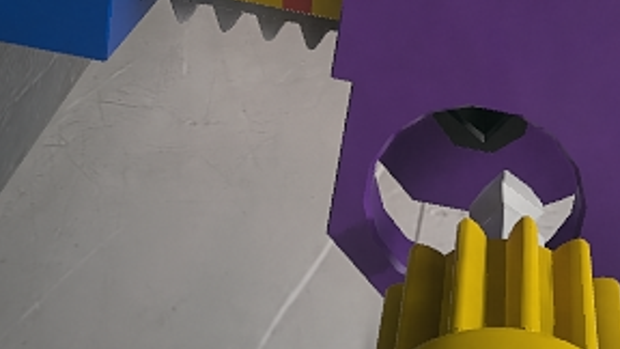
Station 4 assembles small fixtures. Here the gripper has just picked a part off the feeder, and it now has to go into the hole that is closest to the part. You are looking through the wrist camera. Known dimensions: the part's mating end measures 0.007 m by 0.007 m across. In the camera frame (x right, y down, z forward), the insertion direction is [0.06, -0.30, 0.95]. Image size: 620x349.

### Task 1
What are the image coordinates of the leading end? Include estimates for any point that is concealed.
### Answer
x=506, y=188
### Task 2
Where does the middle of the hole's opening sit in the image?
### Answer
x=482, y=108
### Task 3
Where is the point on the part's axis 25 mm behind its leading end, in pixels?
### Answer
x=503, y=326
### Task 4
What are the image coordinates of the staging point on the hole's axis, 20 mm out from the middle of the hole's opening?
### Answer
x=476, y=173
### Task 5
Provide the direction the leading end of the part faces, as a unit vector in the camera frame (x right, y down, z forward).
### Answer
[0.05, -0.39, 0.92]
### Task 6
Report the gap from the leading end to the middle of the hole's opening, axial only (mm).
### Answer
30.0 mm
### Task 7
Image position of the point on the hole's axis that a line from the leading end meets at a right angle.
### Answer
x=473, y=213
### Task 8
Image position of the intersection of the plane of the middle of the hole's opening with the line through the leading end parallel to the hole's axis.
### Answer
x=510, y=86
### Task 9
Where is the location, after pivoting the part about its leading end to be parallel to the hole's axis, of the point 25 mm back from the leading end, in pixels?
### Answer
x=501, y=309
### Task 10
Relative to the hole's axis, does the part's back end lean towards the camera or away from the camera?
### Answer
away
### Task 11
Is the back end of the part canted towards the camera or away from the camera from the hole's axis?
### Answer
away
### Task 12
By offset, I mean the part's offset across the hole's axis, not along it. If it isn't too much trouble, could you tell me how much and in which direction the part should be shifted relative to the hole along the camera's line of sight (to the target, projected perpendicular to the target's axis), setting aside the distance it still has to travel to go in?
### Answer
4.1 mm away from the camera
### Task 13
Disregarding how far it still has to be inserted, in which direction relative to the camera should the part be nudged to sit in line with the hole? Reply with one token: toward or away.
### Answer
away
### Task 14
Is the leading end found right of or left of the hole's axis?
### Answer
right
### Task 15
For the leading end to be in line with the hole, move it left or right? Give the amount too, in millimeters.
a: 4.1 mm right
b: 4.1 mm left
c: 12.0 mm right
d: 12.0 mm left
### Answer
b
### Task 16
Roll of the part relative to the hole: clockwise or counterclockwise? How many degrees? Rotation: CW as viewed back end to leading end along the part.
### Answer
counterclockwise, 1°
